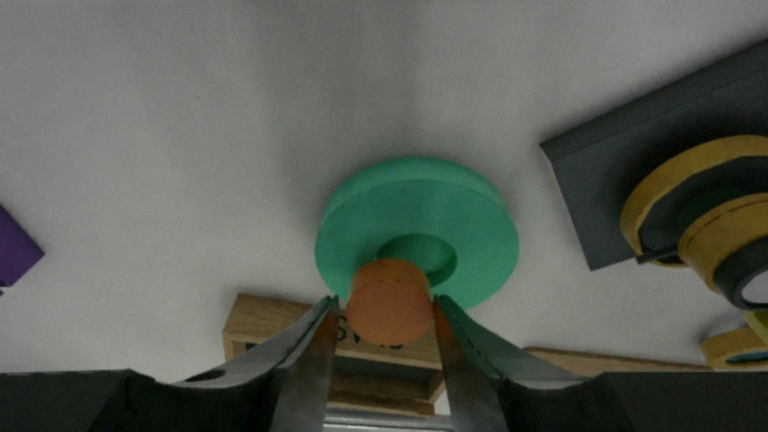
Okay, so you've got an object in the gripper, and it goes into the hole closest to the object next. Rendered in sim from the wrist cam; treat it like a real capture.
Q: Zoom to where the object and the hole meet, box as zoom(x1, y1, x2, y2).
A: zoom(290, 180, 500, 390)
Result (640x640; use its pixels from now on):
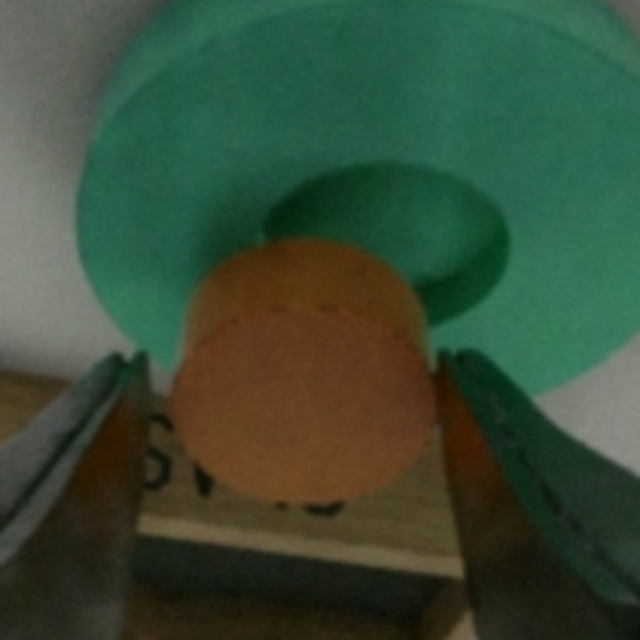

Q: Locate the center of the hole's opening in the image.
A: (382, 255)

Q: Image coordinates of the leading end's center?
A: (304, 337)

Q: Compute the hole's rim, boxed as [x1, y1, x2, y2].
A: [255, 162, 510, 334]

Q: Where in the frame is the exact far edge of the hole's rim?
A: (381, 335)

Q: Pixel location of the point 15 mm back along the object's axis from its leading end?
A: (304, 412)

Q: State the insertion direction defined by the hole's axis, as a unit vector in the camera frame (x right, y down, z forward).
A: [0.02, -0.64, 0.77]

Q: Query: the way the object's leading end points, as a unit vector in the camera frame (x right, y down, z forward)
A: [0.01, -0.48, 0.88]

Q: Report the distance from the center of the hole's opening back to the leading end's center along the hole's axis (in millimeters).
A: 8.3 mm

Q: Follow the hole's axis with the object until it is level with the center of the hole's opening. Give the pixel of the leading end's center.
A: (304, 293)

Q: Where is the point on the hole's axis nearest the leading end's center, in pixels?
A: (384, 299)

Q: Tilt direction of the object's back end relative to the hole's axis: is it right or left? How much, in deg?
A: Right, 1°

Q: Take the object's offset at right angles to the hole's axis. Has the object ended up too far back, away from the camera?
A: Yes

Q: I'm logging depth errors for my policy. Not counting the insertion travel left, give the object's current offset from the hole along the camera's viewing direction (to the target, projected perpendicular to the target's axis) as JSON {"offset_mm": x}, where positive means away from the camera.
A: {"offset_mm": 8.4}

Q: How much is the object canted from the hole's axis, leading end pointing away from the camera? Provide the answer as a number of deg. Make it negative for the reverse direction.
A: 11

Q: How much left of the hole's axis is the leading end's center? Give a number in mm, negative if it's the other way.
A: 11.7

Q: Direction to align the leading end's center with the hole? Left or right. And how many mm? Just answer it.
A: Right, 11.7 mm
